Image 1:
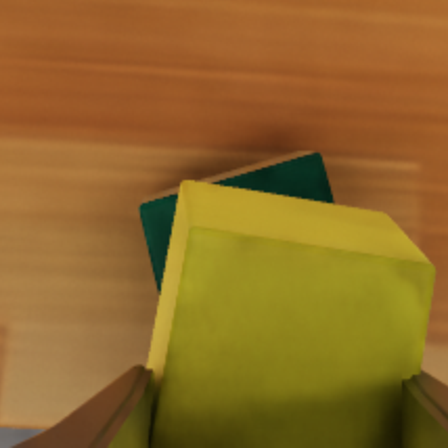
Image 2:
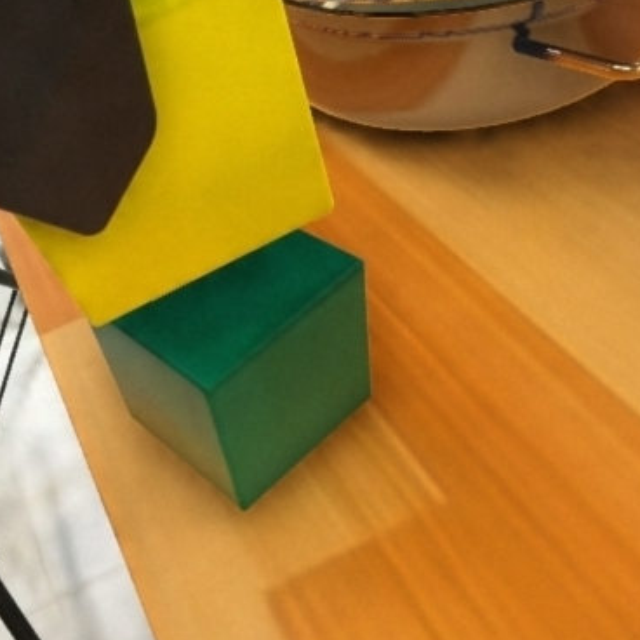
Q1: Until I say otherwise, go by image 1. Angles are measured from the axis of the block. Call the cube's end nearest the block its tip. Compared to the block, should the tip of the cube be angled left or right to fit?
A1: Right.

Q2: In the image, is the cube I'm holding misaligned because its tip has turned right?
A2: No

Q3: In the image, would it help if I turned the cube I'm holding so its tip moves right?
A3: Yes

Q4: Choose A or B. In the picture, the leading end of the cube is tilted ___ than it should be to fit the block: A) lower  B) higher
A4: B

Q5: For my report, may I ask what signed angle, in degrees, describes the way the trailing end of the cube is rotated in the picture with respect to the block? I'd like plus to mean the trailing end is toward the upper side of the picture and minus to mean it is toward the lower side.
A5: -9°

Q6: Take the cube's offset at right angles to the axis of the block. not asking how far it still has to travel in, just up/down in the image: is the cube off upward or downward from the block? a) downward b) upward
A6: a

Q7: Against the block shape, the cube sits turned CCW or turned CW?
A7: CW

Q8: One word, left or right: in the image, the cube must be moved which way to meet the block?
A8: left

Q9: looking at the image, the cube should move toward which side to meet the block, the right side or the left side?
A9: the left side

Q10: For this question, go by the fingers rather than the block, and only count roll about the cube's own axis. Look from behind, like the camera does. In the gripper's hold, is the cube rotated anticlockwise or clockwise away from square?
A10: It's rotated clockwise by 10 degrees.
